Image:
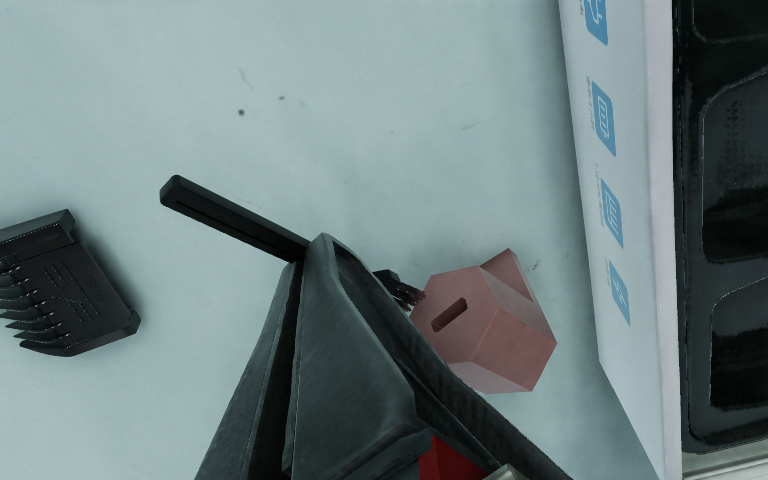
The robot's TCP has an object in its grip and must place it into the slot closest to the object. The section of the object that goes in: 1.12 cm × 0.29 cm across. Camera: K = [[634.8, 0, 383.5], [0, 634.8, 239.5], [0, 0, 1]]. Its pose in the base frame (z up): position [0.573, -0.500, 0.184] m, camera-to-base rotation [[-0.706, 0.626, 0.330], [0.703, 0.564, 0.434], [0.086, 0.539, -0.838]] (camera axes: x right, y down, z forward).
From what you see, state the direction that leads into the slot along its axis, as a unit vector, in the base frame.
[0.00, 0.96, -0.27]

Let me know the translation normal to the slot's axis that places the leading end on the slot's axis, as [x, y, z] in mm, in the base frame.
[-6.6, 1.6, 5.9]

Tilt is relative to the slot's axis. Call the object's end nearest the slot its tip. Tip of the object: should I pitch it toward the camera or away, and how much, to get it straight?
Toward, 2.0°

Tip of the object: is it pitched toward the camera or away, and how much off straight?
Away, 2.0°

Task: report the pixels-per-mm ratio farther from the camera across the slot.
2.7

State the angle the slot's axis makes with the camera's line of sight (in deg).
41.6°

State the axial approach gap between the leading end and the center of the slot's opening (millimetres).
6 mm

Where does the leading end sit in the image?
(412, 305)

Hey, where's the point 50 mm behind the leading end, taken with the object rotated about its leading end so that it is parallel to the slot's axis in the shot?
(278, 234)

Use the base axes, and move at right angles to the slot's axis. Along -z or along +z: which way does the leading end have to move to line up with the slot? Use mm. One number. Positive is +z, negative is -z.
6

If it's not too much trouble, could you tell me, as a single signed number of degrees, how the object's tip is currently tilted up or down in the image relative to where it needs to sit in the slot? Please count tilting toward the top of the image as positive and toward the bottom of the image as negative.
+1.6°

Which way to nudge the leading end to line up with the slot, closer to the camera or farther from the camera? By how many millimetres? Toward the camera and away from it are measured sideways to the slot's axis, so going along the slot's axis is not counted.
closer, 9 mm

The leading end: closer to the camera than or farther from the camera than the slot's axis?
farther

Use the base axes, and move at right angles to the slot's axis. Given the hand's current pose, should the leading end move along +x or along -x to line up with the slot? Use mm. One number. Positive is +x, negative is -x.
-7

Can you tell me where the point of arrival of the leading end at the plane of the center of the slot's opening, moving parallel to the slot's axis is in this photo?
(425, 312)

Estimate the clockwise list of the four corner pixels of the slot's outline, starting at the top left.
(429, 322), (463, 295), (469, 307), (435, 334)

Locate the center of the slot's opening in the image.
(449, 315)

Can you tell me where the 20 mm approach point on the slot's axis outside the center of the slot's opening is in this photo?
(403, 290)

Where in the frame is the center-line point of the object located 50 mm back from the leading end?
(279, 241)

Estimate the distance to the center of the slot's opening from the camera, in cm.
17.9 cm

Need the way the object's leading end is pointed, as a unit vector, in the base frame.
[-0.01, 0.95, -0.31]
